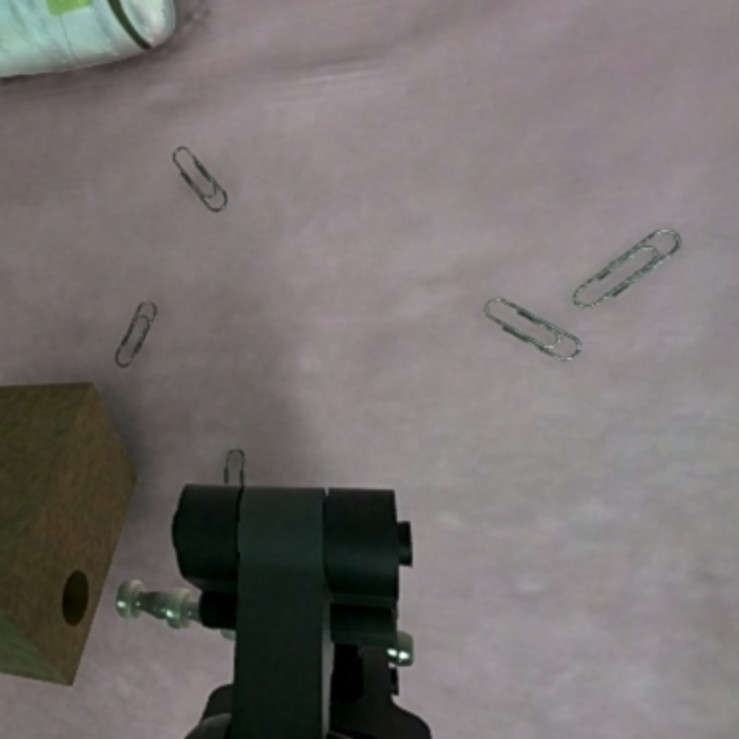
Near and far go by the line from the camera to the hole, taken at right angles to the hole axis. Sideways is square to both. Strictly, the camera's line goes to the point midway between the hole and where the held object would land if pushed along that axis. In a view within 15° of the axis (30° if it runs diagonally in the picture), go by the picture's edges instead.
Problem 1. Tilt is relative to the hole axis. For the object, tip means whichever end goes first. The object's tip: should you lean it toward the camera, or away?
toward

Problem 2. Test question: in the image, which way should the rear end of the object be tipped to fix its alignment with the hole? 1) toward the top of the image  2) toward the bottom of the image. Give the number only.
1

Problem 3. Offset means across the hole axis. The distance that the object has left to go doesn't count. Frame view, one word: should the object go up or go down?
down
